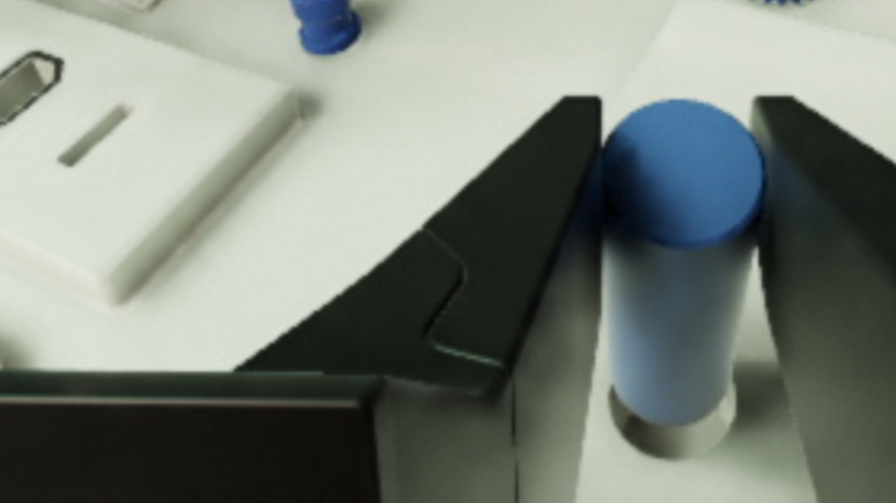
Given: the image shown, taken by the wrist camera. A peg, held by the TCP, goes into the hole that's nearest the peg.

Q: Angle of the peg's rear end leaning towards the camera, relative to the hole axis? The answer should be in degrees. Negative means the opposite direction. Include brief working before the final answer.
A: If it were straight, the peg would be seen about 32° from end-on
It's seen about 20° from end-on
Its rear end leans 32 - 20 = 12° closer to the camera, so its lower end points farther from the camera
So: 12
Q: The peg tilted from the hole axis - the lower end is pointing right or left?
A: left
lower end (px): (669, 363)
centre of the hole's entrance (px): (672, 397)
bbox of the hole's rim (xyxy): [609, 341, 735, 459]
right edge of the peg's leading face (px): (731, 361)
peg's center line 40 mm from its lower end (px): (679, 213)
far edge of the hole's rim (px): (667, 340)
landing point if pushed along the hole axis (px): (672, 407)
